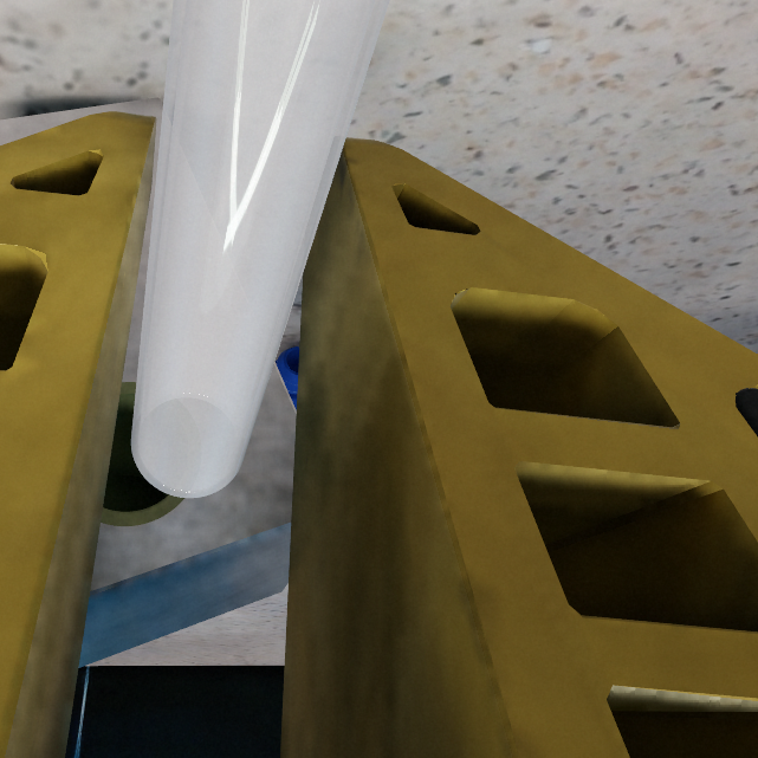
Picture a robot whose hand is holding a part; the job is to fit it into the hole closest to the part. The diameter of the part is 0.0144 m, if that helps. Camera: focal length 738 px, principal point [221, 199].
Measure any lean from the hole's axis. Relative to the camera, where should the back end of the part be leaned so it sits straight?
Toward the camera
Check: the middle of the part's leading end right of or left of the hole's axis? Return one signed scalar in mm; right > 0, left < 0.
7.9
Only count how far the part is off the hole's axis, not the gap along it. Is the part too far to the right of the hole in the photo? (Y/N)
Y
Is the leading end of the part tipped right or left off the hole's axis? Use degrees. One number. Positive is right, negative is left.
-1
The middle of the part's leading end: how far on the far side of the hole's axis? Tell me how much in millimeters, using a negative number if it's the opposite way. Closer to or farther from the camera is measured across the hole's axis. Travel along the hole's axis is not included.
-4.2
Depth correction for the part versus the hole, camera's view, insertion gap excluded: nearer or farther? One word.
farther
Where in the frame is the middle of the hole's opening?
[128, 449]
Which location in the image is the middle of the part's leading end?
[188, 443]
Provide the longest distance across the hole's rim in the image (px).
123 px
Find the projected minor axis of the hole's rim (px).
117 px
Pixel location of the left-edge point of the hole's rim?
[67, 442]
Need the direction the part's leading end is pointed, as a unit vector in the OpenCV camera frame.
[-0.13, 0.72, 0.68]
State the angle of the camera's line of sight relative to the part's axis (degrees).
28 degrees
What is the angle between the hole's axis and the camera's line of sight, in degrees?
22 degrees
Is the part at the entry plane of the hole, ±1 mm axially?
No
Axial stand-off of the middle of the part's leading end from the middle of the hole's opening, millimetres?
14.3 mm
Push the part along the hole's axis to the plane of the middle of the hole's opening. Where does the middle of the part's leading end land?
[179, 484]
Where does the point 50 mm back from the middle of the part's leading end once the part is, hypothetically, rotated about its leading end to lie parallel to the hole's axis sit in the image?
[243, 174]
